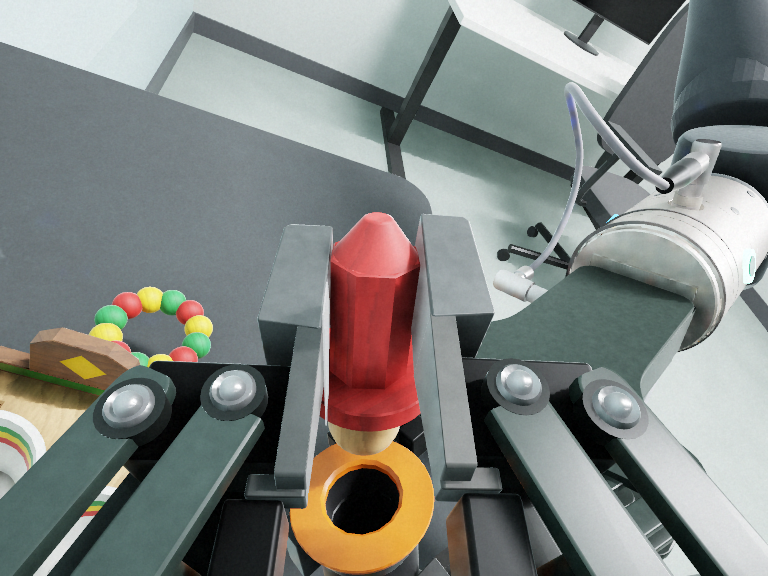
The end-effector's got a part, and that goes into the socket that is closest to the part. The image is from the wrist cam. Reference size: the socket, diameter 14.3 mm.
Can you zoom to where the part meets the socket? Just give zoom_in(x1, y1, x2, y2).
zoom_in(170, 176, 570, 576)
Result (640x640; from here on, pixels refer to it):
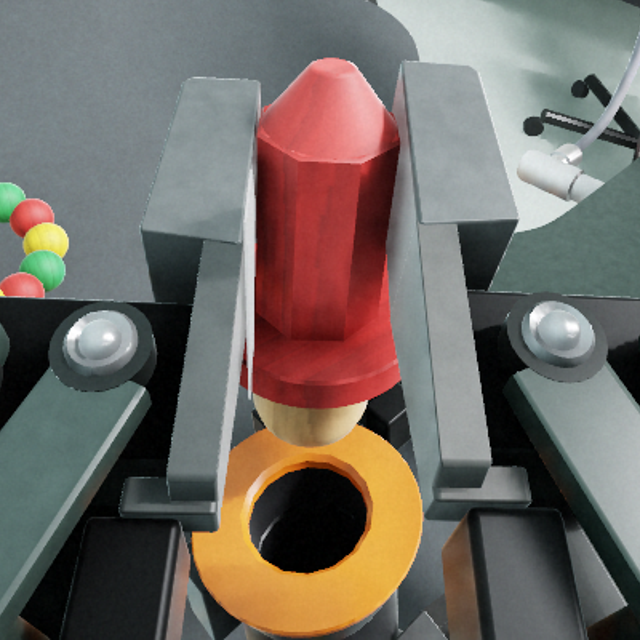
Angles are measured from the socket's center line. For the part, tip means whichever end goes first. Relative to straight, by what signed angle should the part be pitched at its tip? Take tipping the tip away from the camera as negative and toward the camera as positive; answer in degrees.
+3°
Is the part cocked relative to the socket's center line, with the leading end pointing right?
no
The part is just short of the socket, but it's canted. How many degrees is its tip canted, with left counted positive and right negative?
+7°
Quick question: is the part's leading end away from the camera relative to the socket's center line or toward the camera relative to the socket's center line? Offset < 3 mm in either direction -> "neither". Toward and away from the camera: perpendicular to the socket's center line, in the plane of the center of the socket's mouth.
away
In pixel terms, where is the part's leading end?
(309, 404)
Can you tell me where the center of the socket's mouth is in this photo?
(306, 509)
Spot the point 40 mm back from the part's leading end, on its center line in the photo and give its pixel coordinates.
(329, 120)
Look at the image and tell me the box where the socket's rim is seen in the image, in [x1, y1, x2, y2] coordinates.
[245, 456, 368, 571]
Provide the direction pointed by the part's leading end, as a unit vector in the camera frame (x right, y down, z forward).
[-0.07, 0.84, 0.54]
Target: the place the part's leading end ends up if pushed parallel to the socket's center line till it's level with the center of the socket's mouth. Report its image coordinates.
(315, 451)
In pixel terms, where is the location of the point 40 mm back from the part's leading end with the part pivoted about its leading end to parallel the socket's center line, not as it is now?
(273, 113)
